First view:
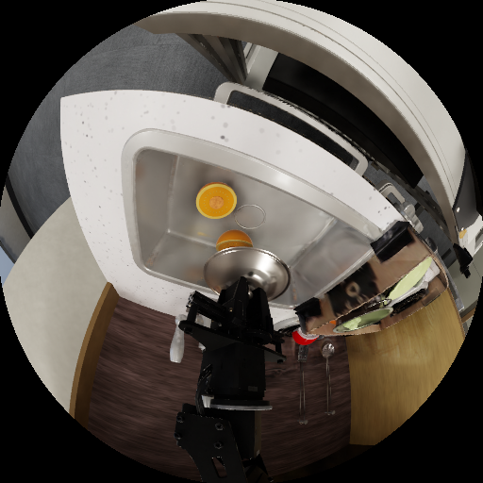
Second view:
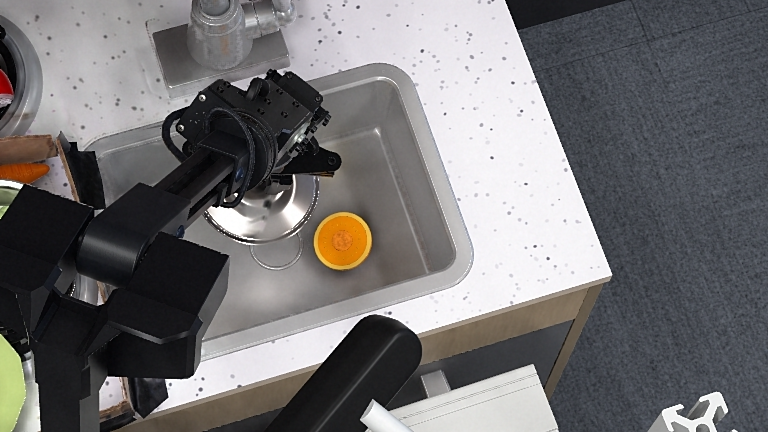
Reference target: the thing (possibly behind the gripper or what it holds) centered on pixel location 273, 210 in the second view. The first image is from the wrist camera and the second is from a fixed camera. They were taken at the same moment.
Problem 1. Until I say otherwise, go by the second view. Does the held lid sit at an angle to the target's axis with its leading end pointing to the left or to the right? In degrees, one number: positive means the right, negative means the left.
-7
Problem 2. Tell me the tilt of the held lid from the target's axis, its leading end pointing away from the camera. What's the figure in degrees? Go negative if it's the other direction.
5
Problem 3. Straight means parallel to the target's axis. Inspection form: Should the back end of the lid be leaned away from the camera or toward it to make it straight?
The back end should be leaned 5° away from the camera.
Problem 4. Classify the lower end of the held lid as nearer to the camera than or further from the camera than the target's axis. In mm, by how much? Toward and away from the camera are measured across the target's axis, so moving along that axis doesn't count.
further, 17 mm
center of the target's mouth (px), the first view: (248, 261)
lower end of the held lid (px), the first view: (246, 279)
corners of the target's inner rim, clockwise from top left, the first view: (133, 144), (379, 243), (296, 308), (142, 269)
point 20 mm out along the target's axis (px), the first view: (247, 279)
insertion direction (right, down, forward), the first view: [0.07, -0.71, 0.70]
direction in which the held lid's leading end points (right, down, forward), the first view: [0.11, -0.60, 0.79]
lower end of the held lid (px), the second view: (256, 184)
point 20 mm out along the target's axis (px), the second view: (272, 199)
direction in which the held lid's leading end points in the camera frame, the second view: [-0.15, 0.29, 0.94]
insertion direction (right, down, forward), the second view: [-0.03, 0.37, 0.93]
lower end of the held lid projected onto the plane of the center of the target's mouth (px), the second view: (256, 188)
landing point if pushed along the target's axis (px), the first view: (246, 273)
